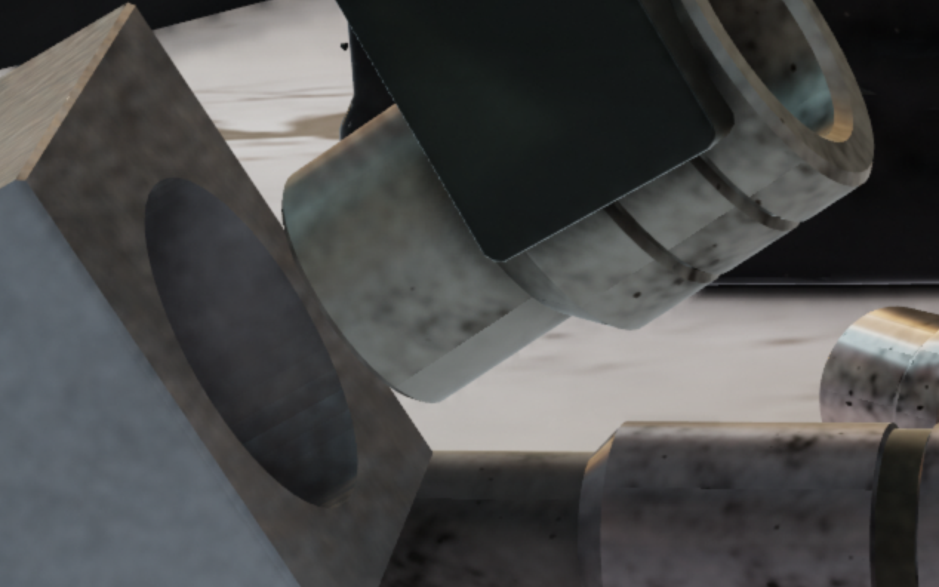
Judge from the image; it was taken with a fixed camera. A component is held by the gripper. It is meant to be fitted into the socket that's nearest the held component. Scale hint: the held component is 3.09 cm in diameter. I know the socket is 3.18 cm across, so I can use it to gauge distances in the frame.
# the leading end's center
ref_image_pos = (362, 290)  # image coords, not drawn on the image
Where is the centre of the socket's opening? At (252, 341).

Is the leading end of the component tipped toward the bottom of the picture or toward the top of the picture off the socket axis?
down
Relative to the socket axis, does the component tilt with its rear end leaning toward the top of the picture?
yes
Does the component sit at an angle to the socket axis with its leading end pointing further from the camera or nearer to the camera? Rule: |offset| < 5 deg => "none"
none
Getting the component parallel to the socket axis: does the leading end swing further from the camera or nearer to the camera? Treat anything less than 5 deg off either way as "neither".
neither
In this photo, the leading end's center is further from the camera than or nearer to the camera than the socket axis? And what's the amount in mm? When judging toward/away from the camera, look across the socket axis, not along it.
nearer, 3 mm
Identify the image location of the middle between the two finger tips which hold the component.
(661, 162)
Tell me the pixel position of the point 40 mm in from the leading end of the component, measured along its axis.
(742, 36)
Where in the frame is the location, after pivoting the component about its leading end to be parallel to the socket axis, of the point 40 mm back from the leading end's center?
(764, 66)
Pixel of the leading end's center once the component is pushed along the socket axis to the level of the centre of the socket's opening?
(247, 355)
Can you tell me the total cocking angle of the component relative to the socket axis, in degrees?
5 deg
